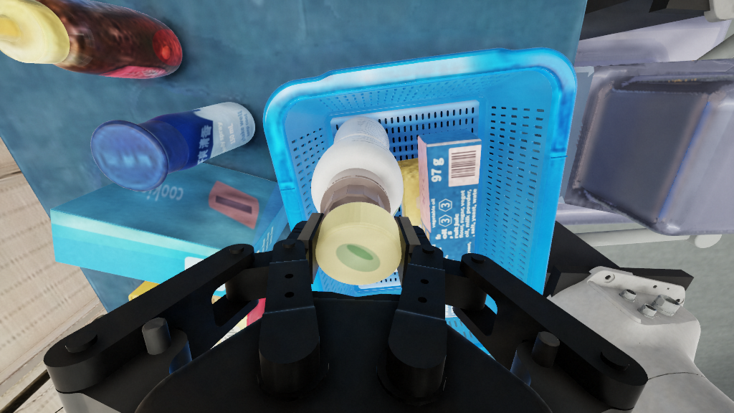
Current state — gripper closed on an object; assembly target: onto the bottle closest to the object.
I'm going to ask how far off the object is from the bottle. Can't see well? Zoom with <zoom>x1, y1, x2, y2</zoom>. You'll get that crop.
<zoom>270, 160, 420, 310</zoom>
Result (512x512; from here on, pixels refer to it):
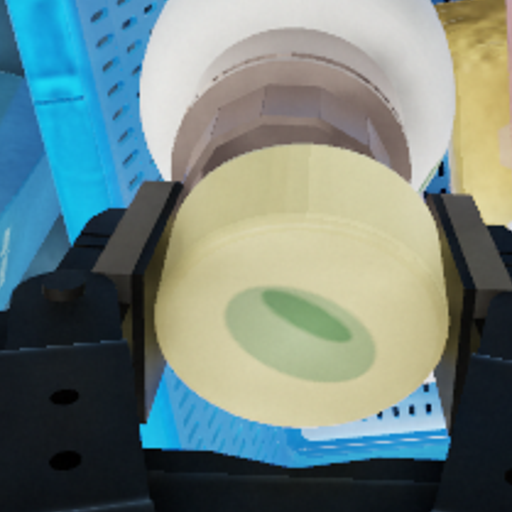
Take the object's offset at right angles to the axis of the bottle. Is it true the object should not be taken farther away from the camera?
Yes
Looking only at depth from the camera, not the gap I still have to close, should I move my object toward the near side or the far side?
Toward the near side.
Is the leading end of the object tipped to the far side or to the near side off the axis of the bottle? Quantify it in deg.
Near side, 11°
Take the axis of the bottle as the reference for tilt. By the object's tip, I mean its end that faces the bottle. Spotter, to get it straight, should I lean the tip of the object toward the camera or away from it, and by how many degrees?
Away from the camera, 11°
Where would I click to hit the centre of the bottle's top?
(287, 214)
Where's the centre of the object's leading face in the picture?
(305, 249)
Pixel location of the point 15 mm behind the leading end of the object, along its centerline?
(302, 320)
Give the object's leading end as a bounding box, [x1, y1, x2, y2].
[172, 139, 437, 343]
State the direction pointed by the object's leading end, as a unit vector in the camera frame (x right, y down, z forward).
[0.01, -0.58, 0.82]
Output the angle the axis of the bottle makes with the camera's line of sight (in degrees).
27°
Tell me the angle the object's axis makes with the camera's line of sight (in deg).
41°
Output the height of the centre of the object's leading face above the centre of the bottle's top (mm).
9.0 mm
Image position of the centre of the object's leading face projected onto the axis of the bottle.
(285, 242)
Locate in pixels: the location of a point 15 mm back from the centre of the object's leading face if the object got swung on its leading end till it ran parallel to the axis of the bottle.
(302, 303)
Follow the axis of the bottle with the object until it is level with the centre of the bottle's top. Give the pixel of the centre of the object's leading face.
(306, 221)
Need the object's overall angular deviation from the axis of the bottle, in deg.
11°
